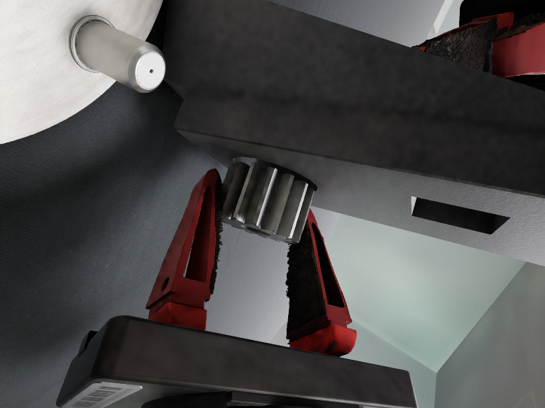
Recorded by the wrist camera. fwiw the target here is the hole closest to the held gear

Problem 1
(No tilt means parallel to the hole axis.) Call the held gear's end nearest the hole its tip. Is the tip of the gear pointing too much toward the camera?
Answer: No
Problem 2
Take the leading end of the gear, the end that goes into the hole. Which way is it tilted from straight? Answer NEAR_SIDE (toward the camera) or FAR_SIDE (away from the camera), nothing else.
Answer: FAR_SIDE
